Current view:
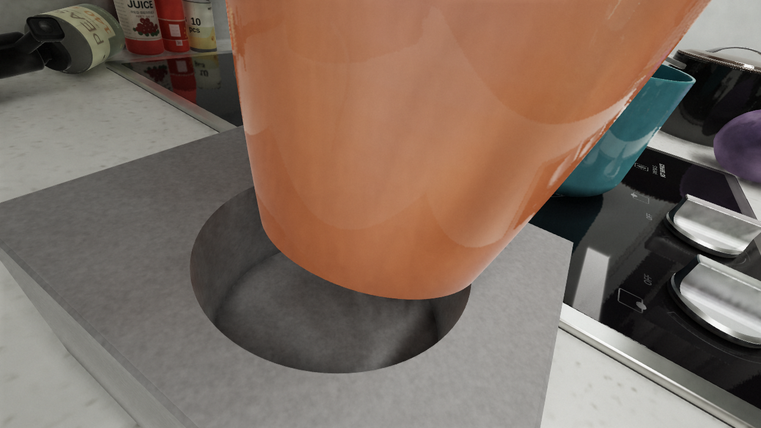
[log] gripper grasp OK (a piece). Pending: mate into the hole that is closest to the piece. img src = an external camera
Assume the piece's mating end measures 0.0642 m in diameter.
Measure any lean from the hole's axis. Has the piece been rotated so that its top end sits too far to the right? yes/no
yes

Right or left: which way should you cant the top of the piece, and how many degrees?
Left, 5 degrees

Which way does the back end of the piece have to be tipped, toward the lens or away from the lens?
Toward the lens

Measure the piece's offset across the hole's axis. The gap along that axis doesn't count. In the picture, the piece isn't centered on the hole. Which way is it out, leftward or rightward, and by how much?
Rightward, 7.3 mm

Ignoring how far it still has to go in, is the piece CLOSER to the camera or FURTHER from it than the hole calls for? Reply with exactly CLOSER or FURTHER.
CLOSER

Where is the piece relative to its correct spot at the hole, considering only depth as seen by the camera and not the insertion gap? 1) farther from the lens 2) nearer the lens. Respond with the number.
2

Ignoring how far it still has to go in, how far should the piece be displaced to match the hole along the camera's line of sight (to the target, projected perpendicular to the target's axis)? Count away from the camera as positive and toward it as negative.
+1.2 mm
